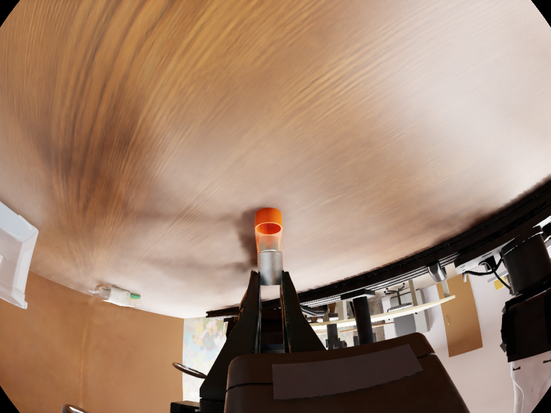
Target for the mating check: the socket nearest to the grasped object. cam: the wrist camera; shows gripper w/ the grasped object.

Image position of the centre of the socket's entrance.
(268, 229)
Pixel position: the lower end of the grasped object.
(269, 252)
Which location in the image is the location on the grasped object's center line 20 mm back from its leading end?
(271, 284)
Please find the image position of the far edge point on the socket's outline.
(268, 234)
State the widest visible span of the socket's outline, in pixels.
24 px
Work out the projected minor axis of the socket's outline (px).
11 px
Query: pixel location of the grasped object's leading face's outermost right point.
(282, 252)
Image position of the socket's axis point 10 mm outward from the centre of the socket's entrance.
(268, 242)
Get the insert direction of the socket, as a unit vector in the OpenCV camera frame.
[-0.03, -0.83, 0.56]
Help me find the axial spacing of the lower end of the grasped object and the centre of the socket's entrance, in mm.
16.7 mm
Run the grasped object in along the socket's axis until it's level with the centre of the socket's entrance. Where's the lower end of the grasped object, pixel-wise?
(269, 229)
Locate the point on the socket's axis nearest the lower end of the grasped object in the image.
(269, 252)
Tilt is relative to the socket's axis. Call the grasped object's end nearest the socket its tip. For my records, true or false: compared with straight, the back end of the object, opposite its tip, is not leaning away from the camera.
False
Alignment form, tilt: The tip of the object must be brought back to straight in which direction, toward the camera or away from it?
The tip must be brought back 17° away from the camera.
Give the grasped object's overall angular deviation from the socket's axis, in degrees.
17°
